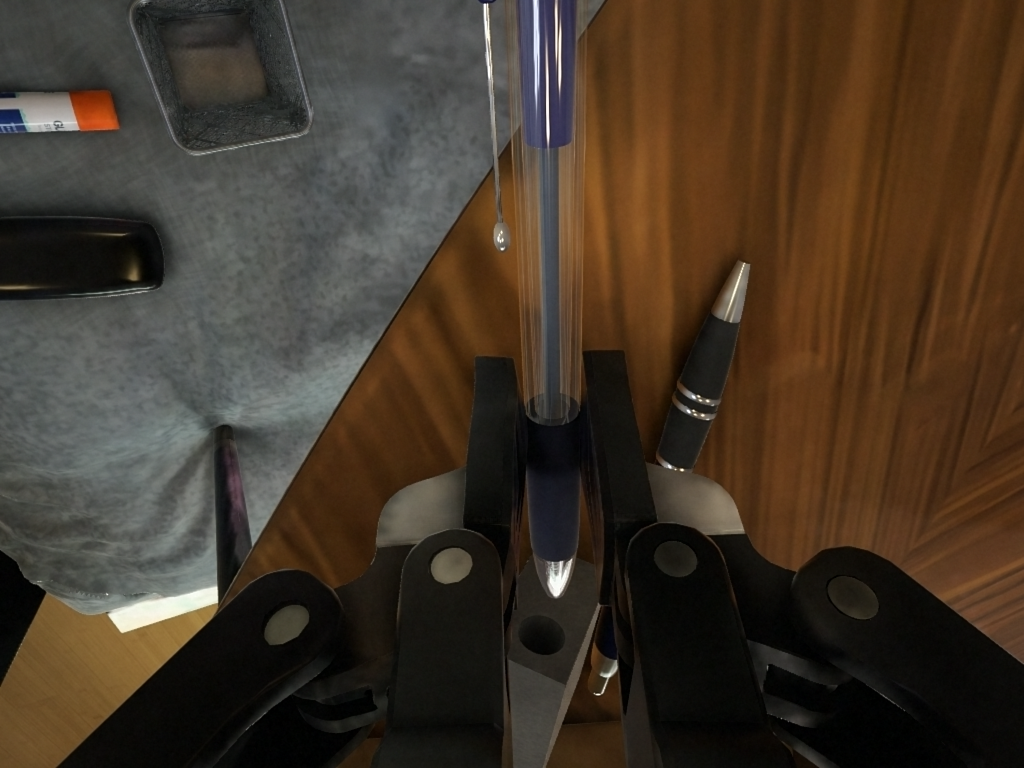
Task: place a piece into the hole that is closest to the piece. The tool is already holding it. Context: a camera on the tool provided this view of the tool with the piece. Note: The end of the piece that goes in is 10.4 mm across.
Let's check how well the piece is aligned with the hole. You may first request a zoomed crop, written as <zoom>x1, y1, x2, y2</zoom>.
<zoom>450, 450, 700, 700</zoom>
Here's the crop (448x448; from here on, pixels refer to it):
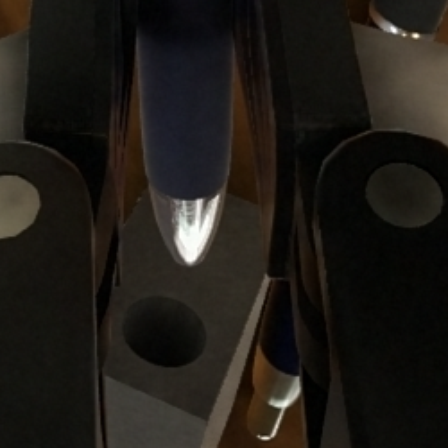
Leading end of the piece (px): (188, 253)
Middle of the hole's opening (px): (164, 330)
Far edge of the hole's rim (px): (172, 297)
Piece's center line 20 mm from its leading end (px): (186, 154)
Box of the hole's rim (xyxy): [121, 296, 206, 367]
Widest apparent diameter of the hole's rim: 88 px
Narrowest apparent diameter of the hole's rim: 68 px
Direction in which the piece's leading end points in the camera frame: [0.05, 0.77, 0.63]
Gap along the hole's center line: 11 mm
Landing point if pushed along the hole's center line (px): (173, 313)

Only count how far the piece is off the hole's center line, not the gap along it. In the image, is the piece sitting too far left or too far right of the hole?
Right

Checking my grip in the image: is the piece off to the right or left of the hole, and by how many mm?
Right, 1 mm

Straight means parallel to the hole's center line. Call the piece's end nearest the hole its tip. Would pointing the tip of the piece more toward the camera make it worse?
No

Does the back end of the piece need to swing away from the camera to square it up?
Yes

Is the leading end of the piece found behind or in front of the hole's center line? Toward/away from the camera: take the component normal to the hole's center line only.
Behind
